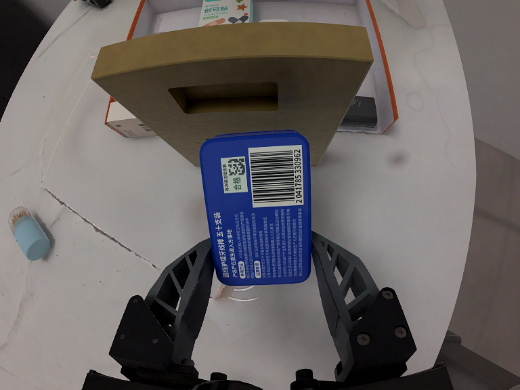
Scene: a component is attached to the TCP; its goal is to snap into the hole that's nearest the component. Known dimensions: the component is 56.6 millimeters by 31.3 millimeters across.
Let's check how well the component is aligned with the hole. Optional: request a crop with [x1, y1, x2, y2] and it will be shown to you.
[120, 40, 430, 350]
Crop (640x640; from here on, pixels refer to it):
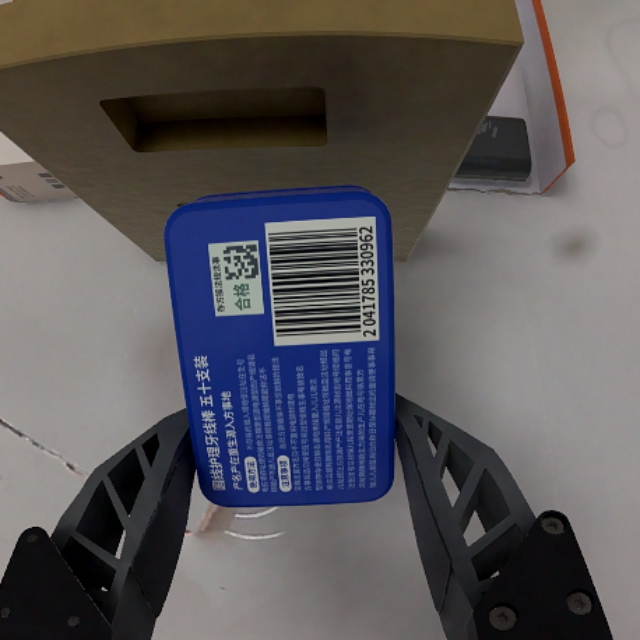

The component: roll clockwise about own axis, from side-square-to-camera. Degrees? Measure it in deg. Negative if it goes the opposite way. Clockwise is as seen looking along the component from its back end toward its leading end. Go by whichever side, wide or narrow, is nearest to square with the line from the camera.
-4

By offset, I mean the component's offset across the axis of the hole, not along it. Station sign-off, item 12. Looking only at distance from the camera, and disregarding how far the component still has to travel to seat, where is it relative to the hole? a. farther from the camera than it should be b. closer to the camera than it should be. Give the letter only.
a

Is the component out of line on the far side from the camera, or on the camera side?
On the far side from the camera, 4.6 mm.

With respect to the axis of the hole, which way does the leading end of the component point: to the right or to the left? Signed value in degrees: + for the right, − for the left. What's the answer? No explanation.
-7

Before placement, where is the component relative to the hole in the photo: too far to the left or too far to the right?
It's too far to the right.

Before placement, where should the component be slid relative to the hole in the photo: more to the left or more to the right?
It should be slid more to the left.

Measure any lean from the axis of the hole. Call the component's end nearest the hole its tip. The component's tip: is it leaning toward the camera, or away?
toward

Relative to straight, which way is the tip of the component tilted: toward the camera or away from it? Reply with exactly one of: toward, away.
toward

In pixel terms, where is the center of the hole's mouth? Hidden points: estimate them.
(217, 122)

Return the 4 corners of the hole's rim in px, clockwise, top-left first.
(95, 100), (326, 86), (327, 146), (135, 153)

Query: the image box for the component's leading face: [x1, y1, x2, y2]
[171, 183, 378, 203]

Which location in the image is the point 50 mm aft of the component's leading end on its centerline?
(290, 370)

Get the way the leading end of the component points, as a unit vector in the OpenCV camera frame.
[-0.07, -0.96, -0.28]

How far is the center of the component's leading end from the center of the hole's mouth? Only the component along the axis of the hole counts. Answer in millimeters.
17.4 mm

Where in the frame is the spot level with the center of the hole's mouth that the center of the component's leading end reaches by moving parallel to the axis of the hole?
(278, 132)

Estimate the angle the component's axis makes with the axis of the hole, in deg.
25 degrees
